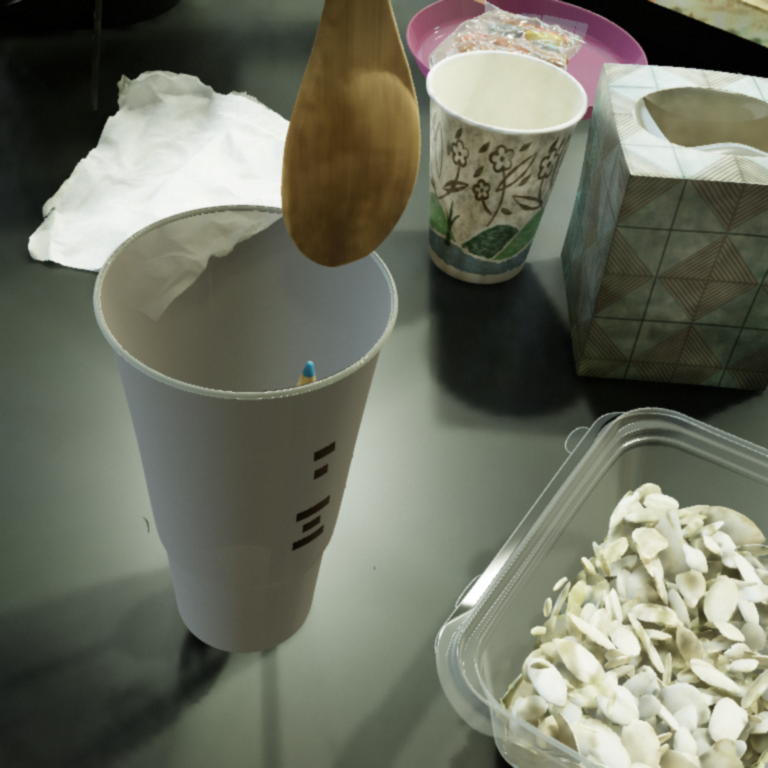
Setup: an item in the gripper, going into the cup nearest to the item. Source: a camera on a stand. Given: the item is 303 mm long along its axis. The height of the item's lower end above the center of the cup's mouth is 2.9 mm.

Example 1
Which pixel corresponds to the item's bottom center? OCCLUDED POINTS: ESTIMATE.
[346, 260]

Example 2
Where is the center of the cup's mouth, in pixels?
[248, 290]

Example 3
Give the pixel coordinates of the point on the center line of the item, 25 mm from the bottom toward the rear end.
[346, 199]

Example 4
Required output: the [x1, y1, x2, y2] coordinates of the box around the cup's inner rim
[100, 207, 391, 390]

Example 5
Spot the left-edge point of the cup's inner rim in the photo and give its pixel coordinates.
[100, 282]

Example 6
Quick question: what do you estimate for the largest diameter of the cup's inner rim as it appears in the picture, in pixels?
291

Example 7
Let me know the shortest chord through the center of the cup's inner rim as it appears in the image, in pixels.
184

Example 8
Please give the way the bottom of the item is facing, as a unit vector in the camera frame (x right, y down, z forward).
[-0.03, 0.70, 0.71]

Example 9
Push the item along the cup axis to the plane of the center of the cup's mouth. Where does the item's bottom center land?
[346, 267]

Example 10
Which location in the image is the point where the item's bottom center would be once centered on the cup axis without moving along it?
[248, 283]

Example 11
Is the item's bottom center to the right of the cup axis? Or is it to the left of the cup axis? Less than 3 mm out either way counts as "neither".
Right

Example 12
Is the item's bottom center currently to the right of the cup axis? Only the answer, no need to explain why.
Yes

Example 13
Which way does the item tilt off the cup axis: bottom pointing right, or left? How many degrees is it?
4° right

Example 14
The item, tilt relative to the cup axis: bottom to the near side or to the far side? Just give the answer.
Far side

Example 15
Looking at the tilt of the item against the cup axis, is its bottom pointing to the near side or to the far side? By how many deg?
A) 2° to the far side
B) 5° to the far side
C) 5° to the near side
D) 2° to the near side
A

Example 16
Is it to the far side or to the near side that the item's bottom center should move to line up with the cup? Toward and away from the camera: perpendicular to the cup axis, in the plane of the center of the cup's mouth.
Near side
